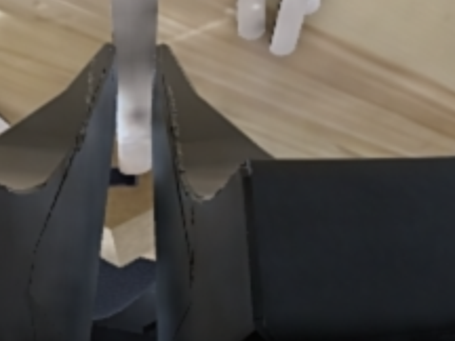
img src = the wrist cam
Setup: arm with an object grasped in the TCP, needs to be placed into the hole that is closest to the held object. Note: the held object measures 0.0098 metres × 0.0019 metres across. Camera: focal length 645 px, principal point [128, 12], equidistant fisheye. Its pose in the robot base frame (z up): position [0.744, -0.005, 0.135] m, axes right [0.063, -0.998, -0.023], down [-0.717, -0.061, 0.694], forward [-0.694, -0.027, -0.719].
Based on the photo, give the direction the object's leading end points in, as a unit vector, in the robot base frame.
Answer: [-0.99, -0.07, -0.12]
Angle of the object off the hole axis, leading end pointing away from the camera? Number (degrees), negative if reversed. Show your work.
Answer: Leading end at [135, 172]
50 mm back along its center line: [134, 87]
If it were straight, that would be at [119, 68]
The difference has a component of 20.1 px closer to the camera
At about 3.02 px/mm, that's 20.1 / 3.02 = 6.7 mm
Its rear end leans asin(6.7 / 50) = 8° that way, so its leading end points farther from the camera
=> 8
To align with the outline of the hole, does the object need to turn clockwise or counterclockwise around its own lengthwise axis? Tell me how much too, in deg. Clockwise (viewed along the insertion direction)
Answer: 6° clockwise
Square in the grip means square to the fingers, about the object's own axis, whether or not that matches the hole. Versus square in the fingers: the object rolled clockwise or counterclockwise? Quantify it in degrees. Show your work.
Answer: Across its leading end, its midline runs from [123, 173] to [146, 171]
Square in the fingers, that would run from [123, 171] to [146, 172]
So it's rolled about 8° counterclockwise
=> 8° counterclockwise
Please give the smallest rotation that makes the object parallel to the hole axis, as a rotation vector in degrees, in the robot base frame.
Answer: [-1, 7, 5]
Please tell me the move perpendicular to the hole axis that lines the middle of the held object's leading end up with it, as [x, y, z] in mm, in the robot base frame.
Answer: [-1.4, 9.0, -9.3]
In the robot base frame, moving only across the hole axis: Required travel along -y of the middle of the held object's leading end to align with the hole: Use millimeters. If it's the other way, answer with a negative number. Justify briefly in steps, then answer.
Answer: Move right ≈ -7.3 mm, along [0.15, -0.97, -0.18]
Move farther from the camera ≈ 10.8 mm, along [-0.03, 0.18, -0.98]
y: -7.3 × -0.97 + 10.8 × 0.18 = 9.0 mm
=> -9.0
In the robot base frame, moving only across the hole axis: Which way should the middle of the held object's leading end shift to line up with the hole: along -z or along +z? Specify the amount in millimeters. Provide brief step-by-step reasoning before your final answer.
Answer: Move right ≈ -7.3 mm, along [0.15, -0.97, -0.18]
Move farther from the camera ≈ 10.8 mm, along [-0.03, 0.18, -0.98]
z: -7.3 × -0.18 + 10.8 × -0.98 = -9.3 mm
=> 9.3 mm -z
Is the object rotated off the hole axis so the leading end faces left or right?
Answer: Left
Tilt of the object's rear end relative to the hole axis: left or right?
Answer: Right
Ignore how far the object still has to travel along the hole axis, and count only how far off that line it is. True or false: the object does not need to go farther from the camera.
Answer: False
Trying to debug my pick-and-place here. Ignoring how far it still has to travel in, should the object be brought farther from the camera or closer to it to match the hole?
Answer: Farther
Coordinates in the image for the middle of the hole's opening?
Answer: [113, 176]
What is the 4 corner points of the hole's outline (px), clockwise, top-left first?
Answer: [92, 168], [135, 167], [134, 185], [91, 186]
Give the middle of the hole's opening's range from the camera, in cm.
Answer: 22.5 cm
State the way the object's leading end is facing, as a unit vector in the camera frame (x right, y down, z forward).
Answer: [0.01, 0.63, 0.78]
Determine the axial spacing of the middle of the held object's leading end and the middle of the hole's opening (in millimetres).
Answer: 17.5
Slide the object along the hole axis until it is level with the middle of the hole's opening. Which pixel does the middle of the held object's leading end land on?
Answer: [139, 199]
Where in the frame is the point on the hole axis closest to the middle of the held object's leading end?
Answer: [107, 148]
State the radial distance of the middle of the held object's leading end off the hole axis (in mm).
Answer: 13.0
